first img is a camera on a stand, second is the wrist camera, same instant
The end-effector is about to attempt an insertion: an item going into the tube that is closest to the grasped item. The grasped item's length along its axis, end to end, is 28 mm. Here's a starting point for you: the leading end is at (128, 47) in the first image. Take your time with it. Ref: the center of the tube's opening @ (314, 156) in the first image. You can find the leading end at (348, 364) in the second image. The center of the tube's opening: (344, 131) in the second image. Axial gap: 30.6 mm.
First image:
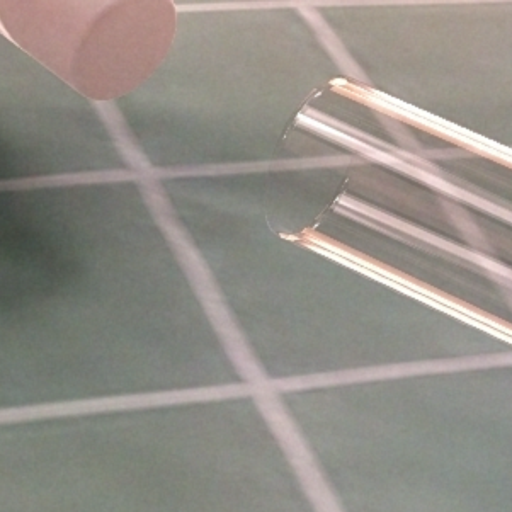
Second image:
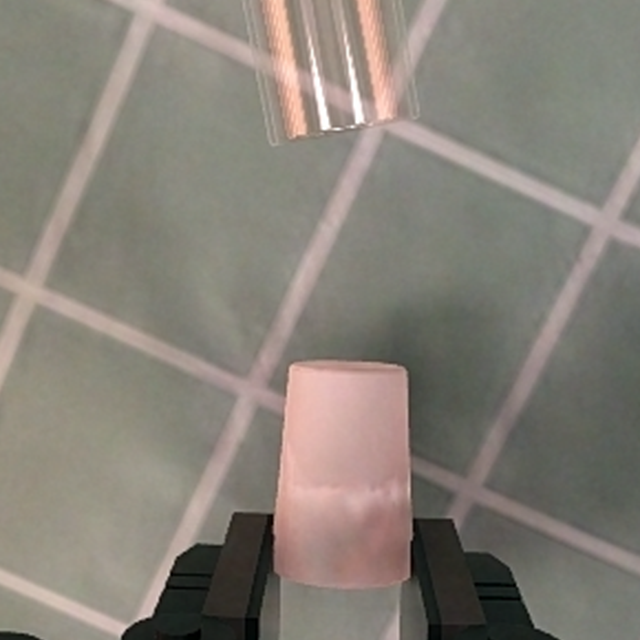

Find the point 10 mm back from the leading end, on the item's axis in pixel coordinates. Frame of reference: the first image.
(76, 3)

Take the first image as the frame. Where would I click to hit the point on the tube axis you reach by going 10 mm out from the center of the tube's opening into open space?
(242, 124)

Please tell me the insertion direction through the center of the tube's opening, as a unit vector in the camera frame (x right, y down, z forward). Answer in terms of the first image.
[0.84, 0.40, -0.36]

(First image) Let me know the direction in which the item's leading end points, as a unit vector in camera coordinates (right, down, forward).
[0.68, 0.59, -0.43]

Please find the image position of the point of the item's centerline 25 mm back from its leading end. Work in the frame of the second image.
(342, 547)

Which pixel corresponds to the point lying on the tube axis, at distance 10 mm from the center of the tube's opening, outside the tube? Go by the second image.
(358, 207)

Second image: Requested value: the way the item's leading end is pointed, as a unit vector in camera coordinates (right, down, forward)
[0.03, -1.00, -0.04]

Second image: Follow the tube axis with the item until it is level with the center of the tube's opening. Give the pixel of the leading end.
(306, 138)

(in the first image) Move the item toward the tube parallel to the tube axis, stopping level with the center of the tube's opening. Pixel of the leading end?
(338, 142)

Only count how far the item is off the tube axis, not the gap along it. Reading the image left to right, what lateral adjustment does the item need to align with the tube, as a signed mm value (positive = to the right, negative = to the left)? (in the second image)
+5.0 mm

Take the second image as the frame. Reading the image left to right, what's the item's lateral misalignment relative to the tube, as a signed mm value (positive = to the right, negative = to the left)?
-5.0 mm

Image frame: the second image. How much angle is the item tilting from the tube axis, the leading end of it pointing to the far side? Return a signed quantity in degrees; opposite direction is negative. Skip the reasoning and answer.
9

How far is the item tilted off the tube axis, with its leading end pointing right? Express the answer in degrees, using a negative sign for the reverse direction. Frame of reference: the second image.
12

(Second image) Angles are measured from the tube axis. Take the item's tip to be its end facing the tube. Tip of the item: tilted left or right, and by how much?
Right by 12°
